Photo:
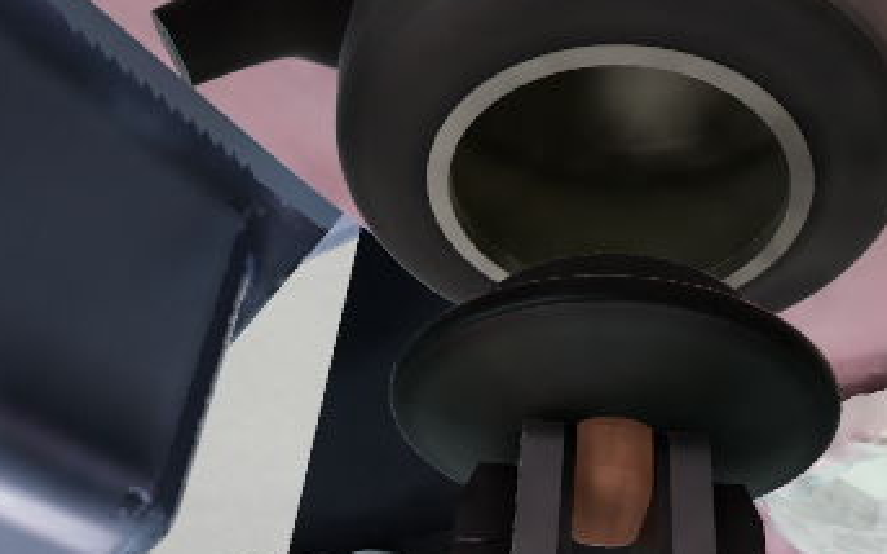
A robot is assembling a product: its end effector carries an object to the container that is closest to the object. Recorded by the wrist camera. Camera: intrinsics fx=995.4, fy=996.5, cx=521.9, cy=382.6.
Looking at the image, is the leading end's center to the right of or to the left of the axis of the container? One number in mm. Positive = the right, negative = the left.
1

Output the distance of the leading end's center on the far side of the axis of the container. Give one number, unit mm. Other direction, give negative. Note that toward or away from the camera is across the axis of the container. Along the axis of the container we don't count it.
3
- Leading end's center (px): (613, 346)
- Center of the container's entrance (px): (616, 201)
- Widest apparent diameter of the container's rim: 342 px
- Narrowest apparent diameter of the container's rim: 237 px
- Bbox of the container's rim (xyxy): [449, 66, 791, 303]
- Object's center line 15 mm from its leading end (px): (609, 439)
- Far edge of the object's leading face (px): (609, 420)
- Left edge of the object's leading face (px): (466, 340)
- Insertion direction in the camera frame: [0.09, -0.85, 0.53]
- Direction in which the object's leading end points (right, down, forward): [0.08, -0.85, 0.53]
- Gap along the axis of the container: 25 mm
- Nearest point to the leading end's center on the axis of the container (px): (609, 335)
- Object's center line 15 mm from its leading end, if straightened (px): (609, 439)
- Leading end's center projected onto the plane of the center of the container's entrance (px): (619, 213)
